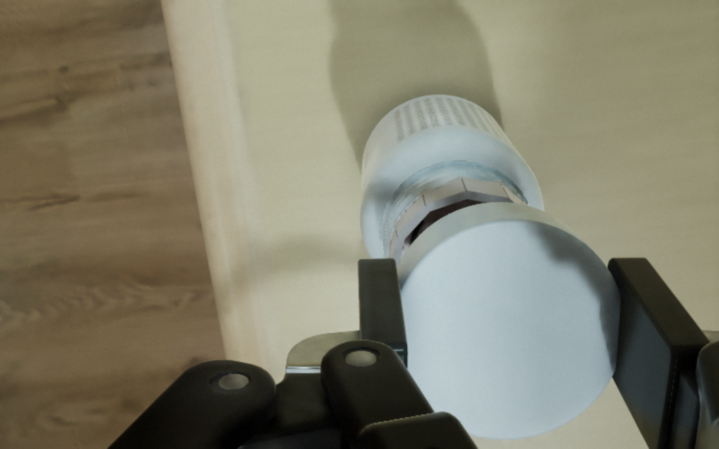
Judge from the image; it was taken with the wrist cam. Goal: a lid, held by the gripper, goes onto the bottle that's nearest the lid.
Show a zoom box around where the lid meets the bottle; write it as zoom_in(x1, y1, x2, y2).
zoom_in(350, 119, 680, 449)
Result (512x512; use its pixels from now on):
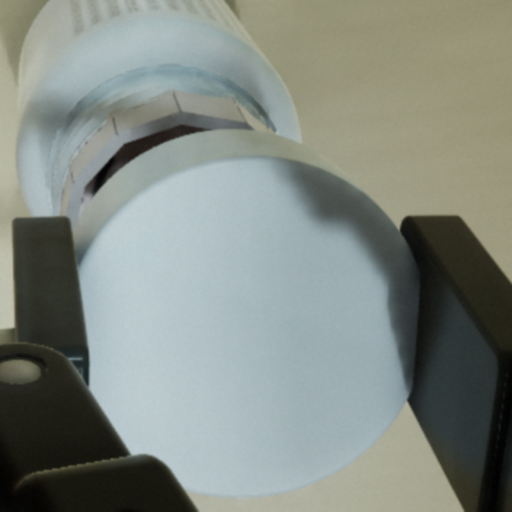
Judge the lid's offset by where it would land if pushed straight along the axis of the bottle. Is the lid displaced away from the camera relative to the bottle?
No
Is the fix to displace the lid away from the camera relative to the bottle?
Yes
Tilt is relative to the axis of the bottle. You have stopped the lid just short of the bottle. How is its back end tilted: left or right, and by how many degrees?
Right, 2°
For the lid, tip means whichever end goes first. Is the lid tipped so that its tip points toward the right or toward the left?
Its tip points toward the left.
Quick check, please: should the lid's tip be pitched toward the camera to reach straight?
Yes
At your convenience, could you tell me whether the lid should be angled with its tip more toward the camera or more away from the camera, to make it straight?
Toward
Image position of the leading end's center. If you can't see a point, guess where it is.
(226, 291)
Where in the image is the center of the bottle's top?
(187, 231)
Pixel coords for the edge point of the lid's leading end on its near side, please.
(173, 138)
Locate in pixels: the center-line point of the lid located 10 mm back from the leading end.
(237, 315)
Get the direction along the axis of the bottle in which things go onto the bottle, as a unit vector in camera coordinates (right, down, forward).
[0.01, -0.32, 0.95]
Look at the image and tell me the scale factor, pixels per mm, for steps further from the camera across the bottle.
6.1
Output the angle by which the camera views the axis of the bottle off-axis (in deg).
22
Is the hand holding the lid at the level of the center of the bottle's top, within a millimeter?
No
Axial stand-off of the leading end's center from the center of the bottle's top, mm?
25.4 mm
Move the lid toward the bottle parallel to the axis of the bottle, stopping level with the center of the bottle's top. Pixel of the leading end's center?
(201, 223)
